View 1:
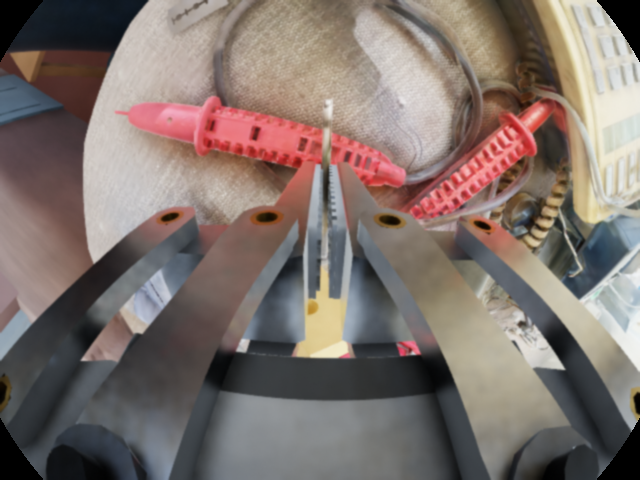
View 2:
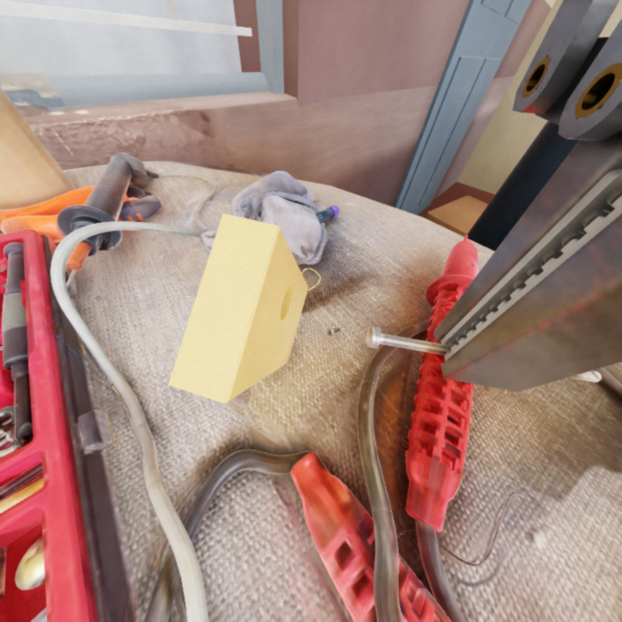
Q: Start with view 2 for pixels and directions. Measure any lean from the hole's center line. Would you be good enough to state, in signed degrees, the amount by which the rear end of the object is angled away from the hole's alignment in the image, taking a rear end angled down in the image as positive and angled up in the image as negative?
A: -5°
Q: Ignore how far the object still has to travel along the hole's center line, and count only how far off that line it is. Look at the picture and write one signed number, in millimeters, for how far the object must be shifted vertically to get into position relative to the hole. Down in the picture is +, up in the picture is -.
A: -3.9 mm
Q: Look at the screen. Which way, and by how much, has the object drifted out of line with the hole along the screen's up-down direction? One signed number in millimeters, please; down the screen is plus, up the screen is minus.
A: +3.9 mm
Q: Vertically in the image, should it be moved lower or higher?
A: Higher
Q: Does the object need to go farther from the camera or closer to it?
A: Farther from the camera, by 2.8 mm.
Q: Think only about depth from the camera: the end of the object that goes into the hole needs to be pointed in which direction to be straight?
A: Away from the camera
